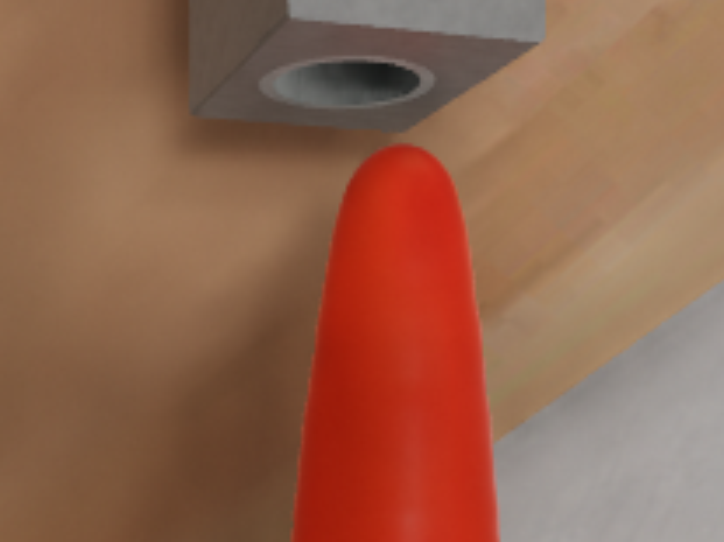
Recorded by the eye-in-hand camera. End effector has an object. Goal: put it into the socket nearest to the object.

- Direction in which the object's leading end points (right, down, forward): [-0.02, -1.00, -0.02]
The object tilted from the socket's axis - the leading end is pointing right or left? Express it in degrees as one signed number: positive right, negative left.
0
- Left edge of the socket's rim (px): (273, 86)
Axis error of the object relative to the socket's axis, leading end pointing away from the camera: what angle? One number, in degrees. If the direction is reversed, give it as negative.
-1
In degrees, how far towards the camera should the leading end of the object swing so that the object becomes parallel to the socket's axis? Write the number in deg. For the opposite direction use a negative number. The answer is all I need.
-1
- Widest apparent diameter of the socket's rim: 147 px
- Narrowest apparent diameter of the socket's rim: 44 px
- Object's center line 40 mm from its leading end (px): (403, 455)
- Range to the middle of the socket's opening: 20.7 cm
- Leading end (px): (400, 145)
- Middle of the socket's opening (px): (346, 84)
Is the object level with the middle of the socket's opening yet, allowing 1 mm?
No
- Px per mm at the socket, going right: 7.7
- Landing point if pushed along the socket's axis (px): (399, 79)
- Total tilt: 2°
